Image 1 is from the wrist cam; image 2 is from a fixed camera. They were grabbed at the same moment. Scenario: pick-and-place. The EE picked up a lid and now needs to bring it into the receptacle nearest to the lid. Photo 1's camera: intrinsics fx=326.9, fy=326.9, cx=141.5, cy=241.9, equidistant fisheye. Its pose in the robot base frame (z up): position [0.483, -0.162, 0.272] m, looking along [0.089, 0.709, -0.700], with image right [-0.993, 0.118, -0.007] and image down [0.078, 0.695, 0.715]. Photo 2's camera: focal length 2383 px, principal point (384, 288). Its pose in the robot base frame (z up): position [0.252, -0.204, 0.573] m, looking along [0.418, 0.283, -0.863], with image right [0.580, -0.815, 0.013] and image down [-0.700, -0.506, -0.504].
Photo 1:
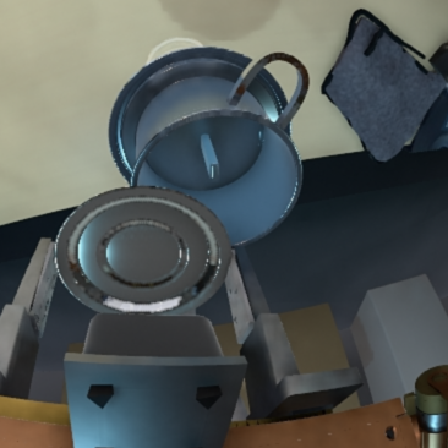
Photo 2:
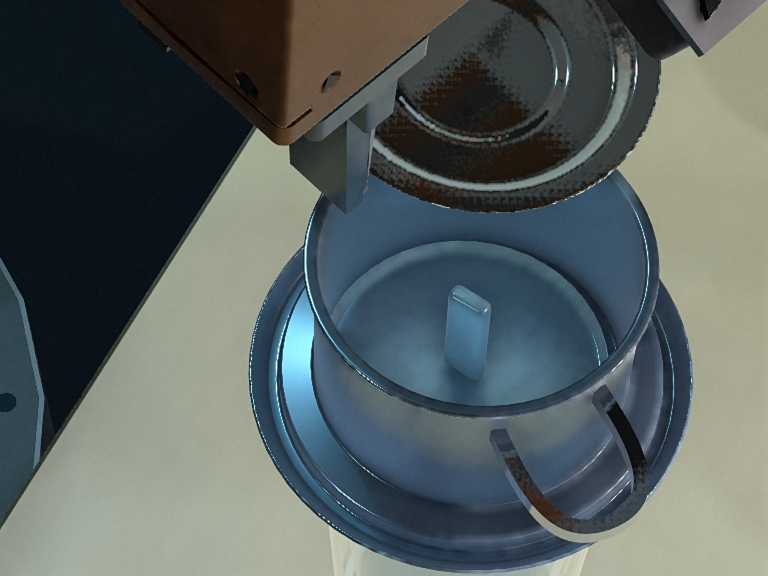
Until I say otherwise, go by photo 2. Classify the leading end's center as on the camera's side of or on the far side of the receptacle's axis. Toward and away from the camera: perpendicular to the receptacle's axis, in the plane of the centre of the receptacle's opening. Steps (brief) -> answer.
Photo 2: leading end at (474, 66), receptacle at (481, 258)
Photo 1: leading end at (142, 254), receptacle at (219, 192)
Let g be the gap along the axis, d the offset away from photo 2's camera, and s the offset to the right in photo 2
s ≈ -4.7 mm
In photo 2 it looks 38.8 mm out along the axis: 0.52 g + 0.86 d + 0.01 s = 38.8
In photo 1 it looks -38.2 mm across the axis (right is positive): -0.96 d - 0.27 s = -38.2
Solving: g = 6.7 mm, d = 41.1 mm
=> far side

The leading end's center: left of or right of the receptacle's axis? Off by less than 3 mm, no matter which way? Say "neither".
left

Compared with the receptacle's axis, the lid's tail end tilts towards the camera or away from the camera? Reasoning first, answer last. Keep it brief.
Leading end at (474, 66)
10 mm back along its center line: (482, 41)
If it were straight, that would be at (477, 37)
The difference has a component of 3.2 px towards the camera
At about 4.06 px/mm, that's 3.2 / 4.06 = 0.8 mm
Its tail end leans asin(0.8 / 10) = 5° that way, so its leading end points away from the camera
=> towards

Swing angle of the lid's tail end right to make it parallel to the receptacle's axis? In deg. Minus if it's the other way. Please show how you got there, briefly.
Leading end at (474, 66)
10 mm back along its center line: (482, 41)
If it were straight, that would be at (477, 37)
The difference has a component of 5.5 px right
At about 5.02 px/mm, that's 5.5 / 5.02 = 1.1 mm
Its tail end leans asin(1.1 / 10) = 6° that way, so its leading end points left
=> -6
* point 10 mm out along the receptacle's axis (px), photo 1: (223, 208)
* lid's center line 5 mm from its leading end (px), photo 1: (142, 262)
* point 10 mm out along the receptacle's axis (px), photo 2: (484, 232)
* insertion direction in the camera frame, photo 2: [-0.01, 0.50, 0.86]
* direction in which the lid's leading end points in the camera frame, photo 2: [-0.12, 0.42, 0.90]
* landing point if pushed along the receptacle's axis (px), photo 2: (473, 86)
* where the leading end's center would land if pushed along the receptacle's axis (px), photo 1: (142, 242)
